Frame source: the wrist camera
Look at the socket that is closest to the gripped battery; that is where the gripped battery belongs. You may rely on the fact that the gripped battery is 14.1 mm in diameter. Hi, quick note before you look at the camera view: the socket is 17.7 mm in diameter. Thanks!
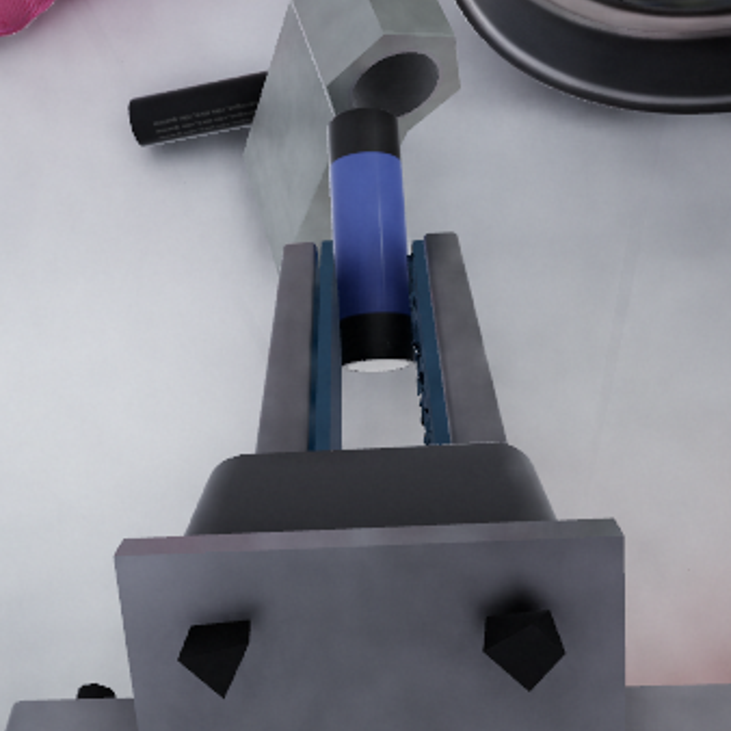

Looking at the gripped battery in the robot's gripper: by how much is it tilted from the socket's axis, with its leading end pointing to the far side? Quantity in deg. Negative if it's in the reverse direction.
-11
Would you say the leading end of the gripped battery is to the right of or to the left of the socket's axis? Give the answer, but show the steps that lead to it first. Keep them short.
Leading end at (362, 117), socket at (395, 87)
Gap along the axis ≈ 1.5 mm
Pushed straight in, it lands at (360, 111)
Its miss has a component of 42.2 px left
Scale that way ≈ 5.13 px/mm
Offset = 42.2 / 5.13 = 8.2 mm
=> Left
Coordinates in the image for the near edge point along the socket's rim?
(384, 58)
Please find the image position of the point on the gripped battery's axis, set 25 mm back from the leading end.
(369, 235)
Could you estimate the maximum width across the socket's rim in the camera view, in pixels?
92
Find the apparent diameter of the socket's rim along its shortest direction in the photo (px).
59
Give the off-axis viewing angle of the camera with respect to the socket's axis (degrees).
50
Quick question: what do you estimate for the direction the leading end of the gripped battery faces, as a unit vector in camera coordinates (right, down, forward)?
[-0.04, -0.96, 0.26]
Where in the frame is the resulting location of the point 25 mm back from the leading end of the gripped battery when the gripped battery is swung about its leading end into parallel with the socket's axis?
(401, 215)
